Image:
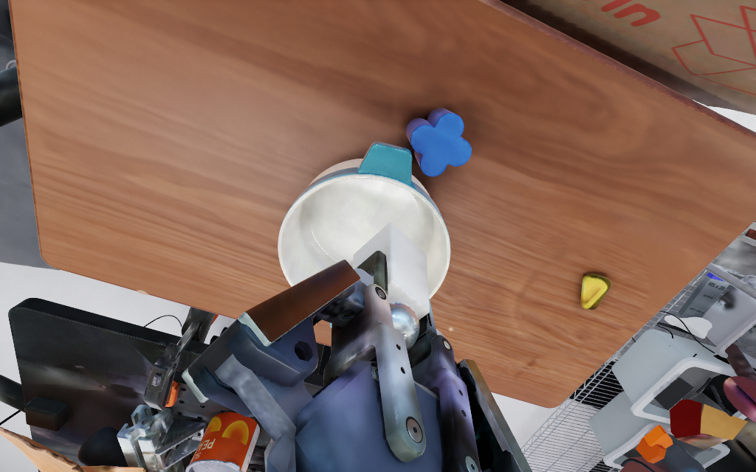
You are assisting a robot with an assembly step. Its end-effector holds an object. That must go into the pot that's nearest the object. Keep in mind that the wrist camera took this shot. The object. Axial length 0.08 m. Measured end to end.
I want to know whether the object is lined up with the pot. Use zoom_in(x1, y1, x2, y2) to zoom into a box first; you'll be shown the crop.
zoom_in(180, 0, 630, 450)
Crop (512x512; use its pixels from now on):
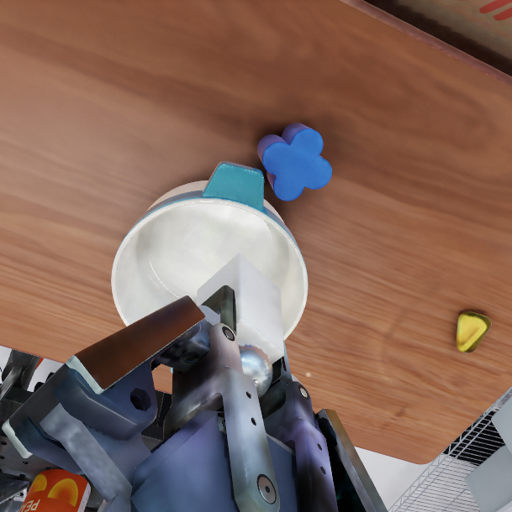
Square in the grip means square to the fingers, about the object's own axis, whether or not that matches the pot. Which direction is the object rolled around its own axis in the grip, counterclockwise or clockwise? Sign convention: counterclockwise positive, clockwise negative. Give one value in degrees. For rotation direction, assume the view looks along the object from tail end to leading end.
-1
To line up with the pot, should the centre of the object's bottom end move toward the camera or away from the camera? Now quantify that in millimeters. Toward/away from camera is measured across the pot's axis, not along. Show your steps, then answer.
Leading end at [238, 289], pot at [209, 294]
Gap along the axis ≈ 12.1 mm
Pushed straight in, it lands at [238, 279]
Its miss has a component of 15.6 px toward the camera
Scale that way ≈ 1.37 px/mm
Offset = 15.6 / 1.37 = 11.4 mm
So: away, 11.4 mm
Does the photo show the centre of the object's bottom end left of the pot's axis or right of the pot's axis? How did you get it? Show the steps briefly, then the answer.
Leading end at [238, 289], pot at [209, 294]
Gap along the axis ≈ 12.1 mm
Pushed straight in, it lands at [238, 279]
Its miss has a component of 28.0 px right
Scale that way ≈ 1.59 px/mm
Offset = 28.0 / 1.59 = 17.6 mm
So: right
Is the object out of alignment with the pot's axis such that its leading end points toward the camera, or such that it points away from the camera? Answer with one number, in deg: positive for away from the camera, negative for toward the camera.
0
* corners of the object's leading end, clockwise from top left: [196, 289], [239, 251], [281, 289], [238, 324]
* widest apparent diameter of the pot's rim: 189 px
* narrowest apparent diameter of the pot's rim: 160 px
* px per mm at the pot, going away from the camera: 1.3
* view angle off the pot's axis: 32 deg
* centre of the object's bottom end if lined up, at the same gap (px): [208, 305]
